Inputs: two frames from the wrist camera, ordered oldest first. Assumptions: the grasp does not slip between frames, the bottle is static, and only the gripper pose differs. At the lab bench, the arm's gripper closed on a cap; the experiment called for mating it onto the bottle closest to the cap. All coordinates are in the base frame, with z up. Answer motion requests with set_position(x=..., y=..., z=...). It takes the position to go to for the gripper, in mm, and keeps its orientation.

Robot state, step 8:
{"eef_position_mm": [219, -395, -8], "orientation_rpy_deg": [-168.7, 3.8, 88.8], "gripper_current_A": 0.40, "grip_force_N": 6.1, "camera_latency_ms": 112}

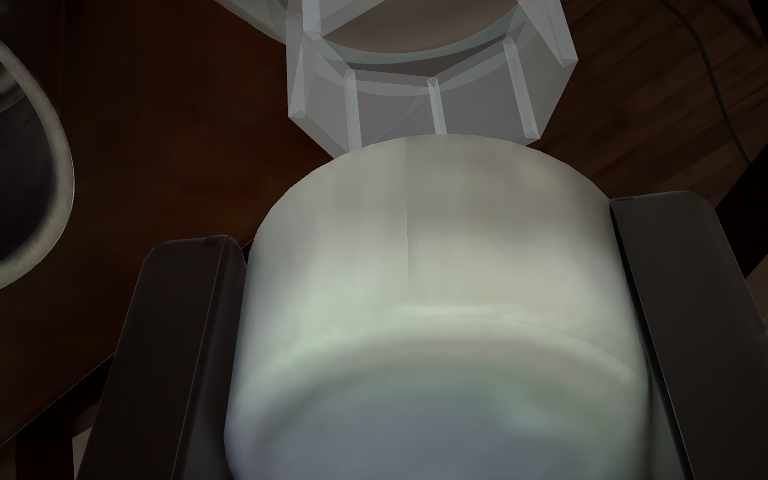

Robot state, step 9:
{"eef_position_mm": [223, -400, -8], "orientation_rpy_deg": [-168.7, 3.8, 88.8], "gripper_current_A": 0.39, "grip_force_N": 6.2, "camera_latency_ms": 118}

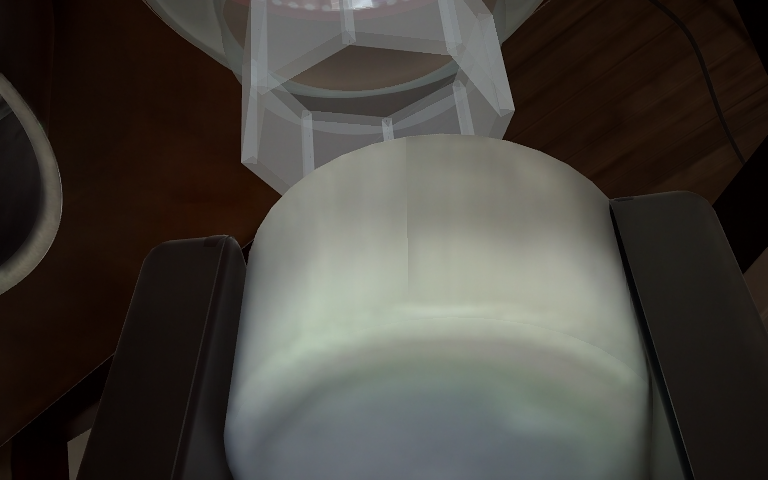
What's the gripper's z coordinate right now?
-8 mm
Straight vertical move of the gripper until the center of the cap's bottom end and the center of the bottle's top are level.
set_position(x=223, y=-400, z=-25)
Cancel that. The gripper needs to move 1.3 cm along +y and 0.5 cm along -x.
set_position(x=218, y=-387, z=-8)
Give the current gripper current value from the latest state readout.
0.39 A
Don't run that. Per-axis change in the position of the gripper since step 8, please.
[4, -5, 0]
